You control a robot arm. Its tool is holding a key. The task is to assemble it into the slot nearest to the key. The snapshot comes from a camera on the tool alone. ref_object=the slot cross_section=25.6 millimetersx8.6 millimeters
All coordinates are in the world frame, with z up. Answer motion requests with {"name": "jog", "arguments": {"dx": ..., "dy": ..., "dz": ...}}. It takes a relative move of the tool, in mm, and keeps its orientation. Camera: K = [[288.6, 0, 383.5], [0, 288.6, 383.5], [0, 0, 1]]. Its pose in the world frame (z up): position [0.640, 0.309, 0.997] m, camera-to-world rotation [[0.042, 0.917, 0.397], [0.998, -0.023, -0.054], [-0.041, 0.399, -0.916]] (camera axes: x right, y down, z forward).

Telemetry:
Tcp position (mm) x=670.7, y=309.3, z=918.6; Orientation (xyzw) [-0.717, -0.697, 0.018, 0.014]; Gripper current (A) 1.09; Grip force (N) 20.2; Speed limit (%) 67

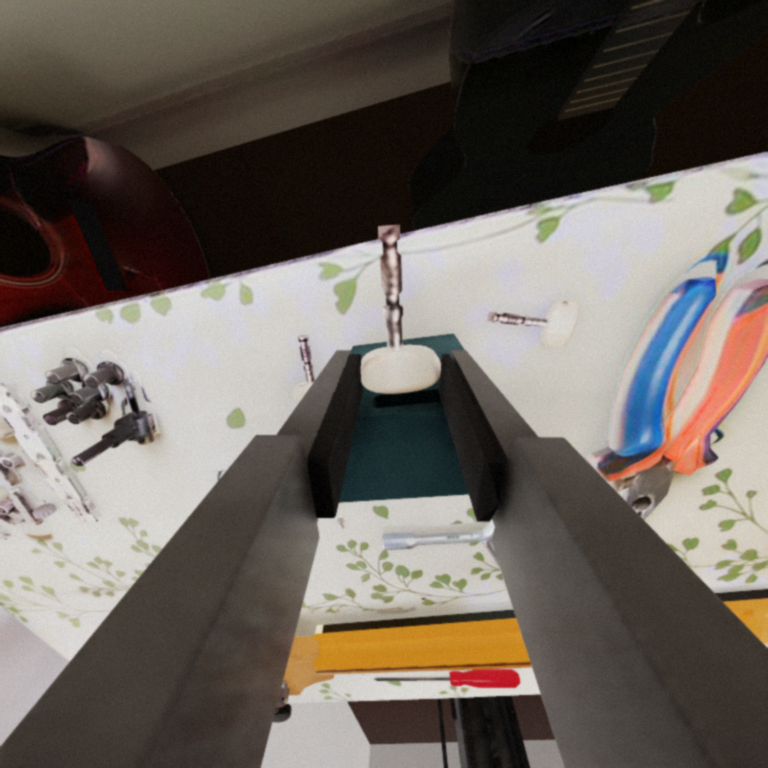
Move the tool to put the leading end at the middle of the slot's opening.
{"name": "jog", "arguments": {"dx": 2.5, "dy": 3.8, "dz": 0.6}}
